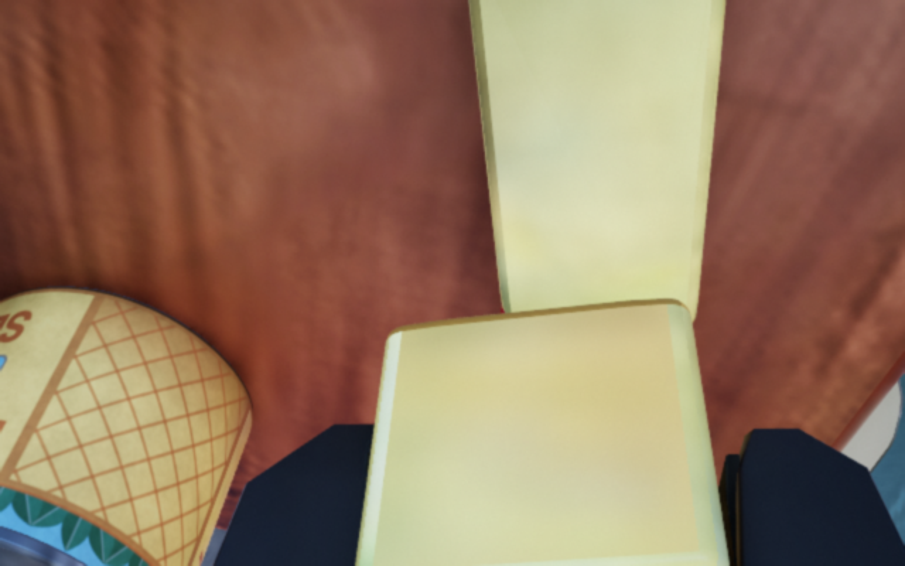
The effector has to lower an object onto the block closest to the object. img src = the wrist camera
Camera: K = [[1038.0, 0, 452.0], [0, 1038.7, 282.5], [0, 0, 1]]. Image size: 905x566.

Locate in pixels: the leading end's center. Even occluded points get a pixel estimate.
(553, 400)
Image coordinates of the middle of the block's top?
(595, 171)
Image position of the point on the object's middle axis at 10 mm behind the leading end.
(554, 480)
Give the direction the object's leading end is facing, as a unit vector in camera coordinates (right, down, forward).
[0.05, -0.70, 0.71]
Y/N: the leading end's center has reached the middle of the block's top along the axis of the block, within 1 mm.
no
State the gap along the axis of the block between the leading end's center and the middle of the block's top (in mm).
36.5 mm
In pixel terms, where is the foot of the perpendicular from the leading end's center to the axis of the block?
(568, 400)
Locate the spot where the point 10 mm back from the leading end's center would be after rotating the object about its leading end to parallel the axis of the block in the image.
(542, 482)
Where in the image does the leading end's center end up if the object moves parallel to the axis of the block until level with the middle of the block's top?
(582, 172)
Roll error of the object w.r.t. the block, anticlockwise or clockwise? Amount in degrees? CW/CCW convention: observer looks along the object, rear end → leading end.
anticlockwise, 6°
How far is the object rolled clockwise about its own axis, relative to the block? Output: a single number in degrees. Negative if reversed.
-6
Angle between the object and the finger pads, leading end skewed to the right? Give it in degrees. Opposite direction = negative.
0
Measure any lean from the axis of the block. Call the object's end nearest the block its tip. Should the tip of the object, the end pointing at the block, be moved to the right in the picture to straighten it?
Yes
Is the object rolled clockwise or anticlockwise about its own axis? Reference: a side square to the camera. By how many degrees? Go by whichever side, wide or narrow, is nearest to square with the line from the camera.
anticlockwise, 7°
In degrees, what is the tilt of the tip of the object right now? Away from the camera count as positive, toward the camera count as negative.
+2°
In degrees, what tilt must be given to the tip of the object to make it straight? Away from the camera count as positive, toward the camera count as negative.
-2°
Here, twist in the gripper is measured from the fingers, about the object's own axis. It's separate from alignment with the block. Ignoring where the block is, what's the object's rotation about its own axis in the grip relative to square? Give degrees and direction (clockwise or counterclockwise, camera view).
7° counterclockwise
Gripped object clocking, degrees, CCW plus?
+7°
